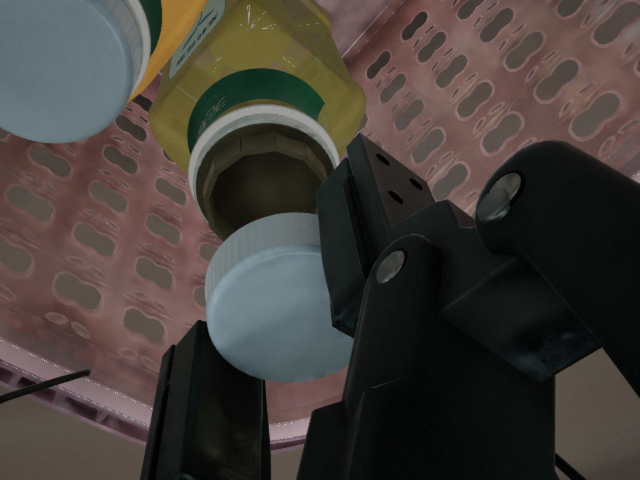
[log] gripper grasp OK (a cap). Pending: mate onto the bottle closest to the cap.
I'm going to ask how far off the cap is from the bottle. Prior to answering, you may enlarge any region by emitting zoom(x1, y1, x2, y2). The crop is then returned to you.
zoom(150, 90, 520, 460)
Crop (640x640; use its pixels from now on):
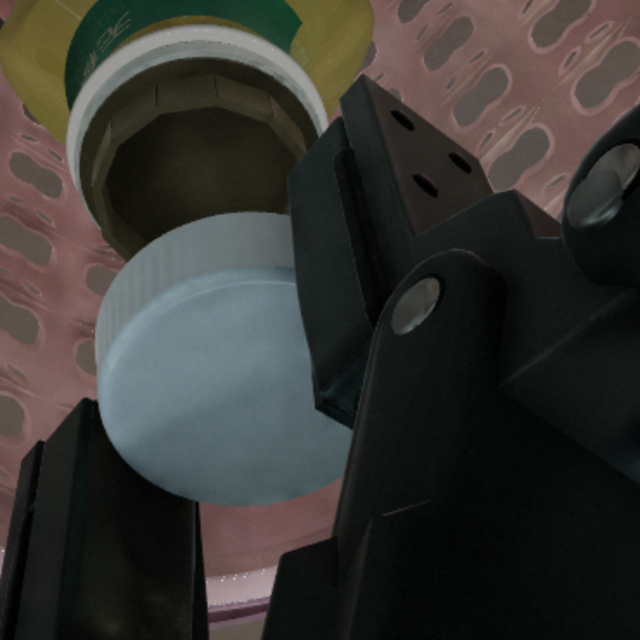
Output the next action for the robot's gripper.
Move the cap 3.1 mm to the left and 4.3 mm toward the viewer. Then guide it straight on.
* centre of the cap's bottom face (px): (244, 337)
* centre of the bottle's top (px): (204, 199)
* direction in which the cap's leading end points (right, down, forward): [-0.11, -0.55, 0.83]
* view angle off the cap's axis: 37°
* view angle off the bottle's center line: 31°
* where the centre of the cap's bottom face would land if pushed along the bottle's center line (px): (228, 221)
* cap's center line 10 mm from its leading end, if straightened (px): (251, 385)
